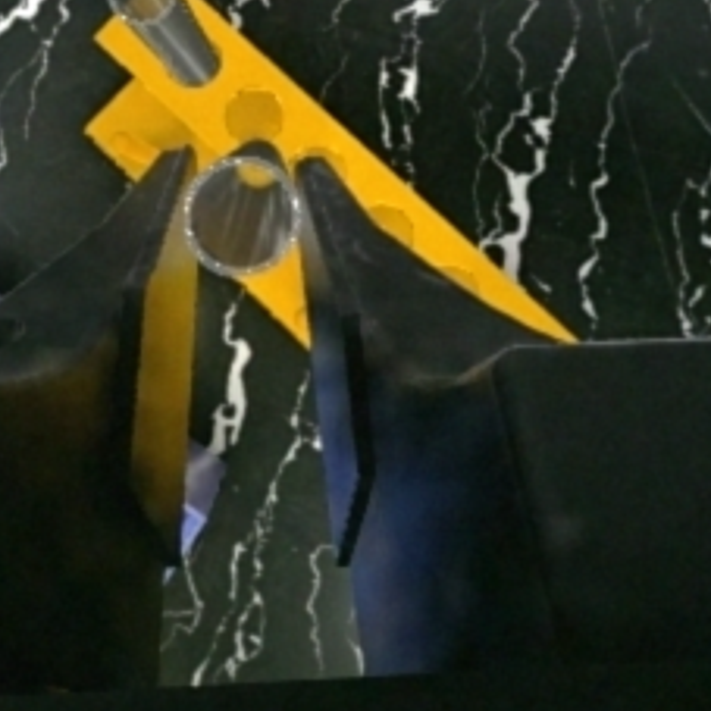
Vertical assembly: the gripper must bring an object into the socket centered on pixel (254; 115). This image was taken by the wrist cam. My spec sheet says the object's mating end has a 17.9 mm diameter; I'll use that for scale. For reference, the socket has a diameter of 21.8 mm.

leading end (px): (258, 163)
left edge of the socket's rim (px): (224, 115)
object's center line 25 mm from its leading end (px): (257, 166)

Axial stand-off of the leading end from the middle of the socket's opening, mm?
Hard to tell from nearly end-on: probably 0 to 16 mm. A side view would help.
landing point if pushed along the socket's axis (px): (259, 163)
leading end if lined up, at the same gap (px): (253, 114)

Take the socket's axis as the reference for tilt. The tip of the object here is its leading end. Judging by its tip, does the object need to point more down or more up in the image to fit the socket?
down

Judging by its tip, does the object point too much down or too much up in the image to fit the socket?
up

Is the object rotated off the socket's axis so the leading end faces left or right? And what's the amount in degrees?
4° left

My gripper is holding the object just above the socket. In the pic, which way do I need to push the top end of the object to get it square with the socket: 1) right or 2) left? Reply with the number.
2

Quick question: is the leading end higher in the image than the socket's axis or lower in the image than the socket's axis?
lower
